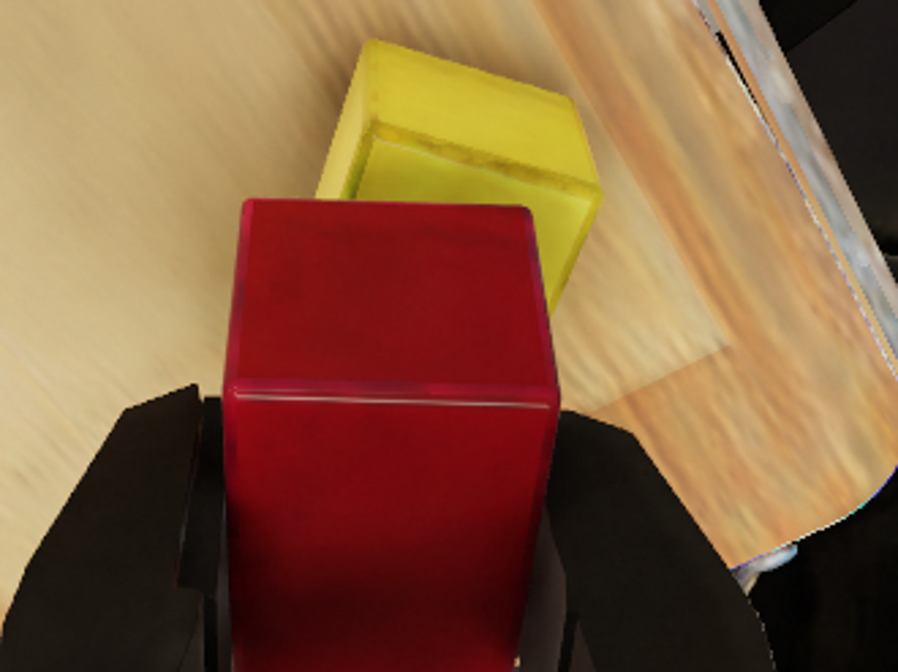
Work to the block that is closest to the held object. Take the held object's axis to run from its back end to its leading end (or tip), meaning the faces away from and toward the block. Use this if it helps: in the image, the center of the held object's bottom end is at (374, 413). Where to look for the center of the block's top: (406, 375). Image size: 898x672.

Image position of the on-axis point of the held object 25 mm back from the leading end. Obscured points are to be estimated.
(377, 581)
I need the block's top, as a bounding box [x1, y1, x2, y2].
[229, 121, 611, 582]
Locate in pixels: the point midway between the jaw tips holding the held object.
(376, 490)
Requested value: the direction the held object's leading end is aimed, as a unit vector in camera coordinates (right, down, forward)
[-0.01, -0.66, 0.75]
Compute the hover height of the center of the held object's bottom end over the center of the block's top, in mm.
12.2 mm
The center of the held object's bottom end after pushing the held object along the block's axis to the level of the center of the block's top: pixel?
(374, 357)
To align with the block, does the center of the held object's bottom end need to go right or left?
right
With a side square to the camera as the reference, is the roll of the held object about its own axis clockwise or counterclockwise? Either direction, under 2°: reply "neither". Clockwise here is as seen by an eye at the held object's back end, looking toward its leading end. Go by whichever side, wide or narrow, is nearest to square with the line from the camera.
clockwise
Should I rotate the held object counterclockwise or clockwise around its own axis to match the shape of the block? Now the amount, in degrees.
clockwise, 14.9°
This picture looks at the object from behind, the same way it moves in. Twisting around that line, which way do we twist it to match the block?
Clockwise.
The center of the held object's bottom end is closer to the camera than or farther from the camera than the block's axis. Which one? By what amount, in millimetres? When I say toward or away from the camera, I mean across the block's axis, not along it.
closer, 2.8 mm
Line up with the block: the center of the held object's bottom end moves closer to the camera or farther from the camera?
farther
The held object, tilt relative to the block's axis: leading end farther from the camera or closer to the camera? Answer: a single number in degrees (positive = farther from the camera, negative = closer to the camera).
-9.1
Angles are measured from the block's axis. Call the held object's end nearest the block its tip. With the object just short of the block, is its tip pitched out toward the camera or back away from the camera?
Out toward the camera
